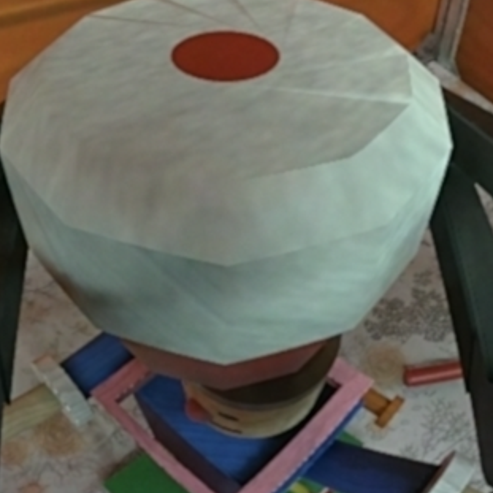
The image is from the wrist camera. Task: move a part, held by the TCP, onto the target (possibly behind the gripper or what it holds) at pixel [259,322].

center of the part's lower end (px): [223, 280]
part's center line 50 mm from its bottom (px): [225, 104]
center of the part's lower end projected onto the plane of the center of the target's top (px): [223, 323]
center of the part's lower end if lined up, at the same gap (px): [265, 278]
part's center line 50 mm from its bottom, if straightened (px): [224, 125]
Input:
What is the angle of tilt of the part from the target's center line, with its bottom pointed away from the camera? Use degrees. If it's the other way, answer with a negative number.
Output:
-6
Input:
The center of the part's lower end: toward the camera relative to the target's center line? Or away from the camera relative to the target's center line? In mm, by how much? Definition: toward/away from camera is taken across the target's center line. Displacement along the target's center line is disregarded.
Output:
toward, 1.2 mm
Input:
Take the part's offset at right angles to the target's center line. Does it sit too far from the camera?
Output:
No.
